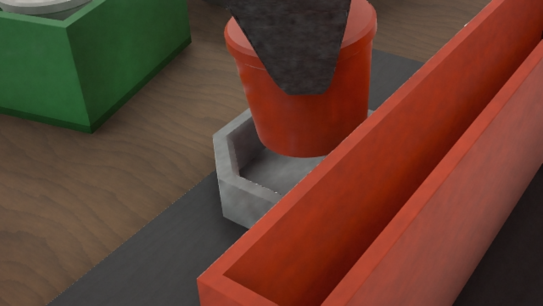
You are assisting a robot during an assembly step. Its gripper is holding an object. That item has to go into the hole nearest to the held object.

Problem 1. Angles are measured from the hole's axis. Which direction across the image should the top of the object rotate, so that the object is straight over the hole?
Right
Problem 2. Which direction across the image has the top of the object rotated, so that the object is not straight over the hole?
Left
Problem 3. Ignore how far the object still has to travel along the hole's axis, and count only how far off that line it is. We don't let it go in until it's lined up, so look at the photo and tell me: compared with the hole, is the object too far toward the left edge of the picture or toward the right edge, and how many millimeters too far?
Toward the right edge, 2 mm
